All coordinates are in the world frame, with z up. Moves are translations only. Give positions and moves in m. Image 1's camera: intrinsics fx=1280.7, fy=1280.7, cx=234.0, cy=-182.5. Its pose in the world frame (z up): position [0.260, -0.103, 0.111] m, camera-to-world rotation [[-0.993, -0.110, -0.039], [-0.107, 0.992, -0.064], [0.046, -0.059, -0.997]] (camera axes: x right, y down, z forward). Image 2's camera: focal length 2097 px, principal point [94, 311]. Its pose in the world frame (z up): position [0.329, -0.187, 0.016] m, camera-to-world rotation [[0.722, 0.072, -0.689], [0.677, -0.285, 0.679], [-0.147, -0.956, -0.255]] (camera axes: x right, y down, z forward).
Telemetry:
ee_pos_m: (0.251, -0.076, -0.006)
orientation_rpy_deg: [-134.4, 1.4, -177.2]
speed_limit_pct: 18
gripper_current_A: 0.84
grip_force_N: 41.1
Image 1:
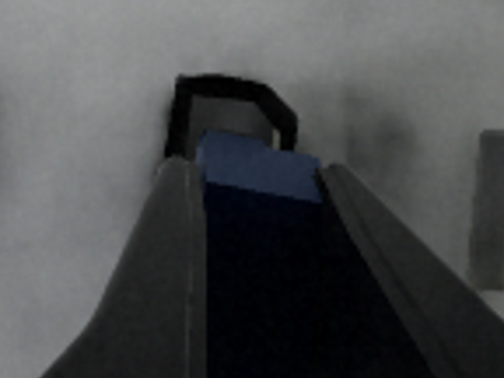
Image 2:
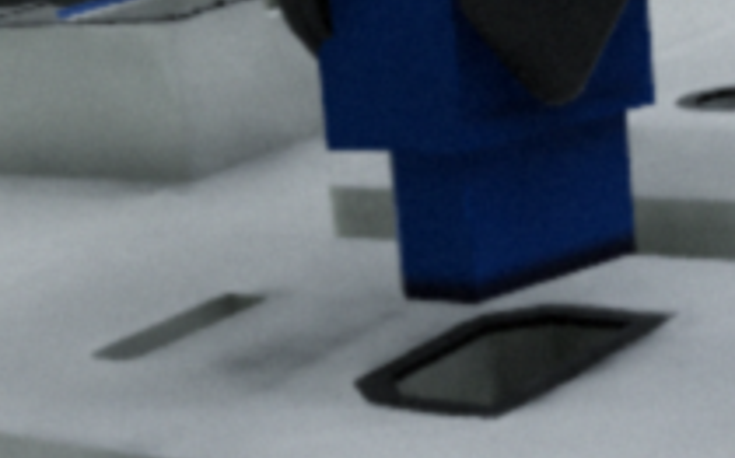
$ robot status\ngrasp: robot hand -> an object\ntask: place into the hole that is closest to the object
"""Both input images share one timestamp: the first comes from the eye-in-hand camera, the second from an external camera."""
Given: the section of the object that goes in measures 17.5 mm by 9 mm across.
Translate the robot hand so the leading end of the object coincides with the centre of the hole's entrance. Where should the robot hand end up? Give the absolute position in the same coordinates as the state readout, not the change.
(0.251, -0.078, -0.011)

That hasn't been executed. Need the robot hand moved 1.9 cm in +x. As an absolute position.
(0.270, -0.076, -0.006)
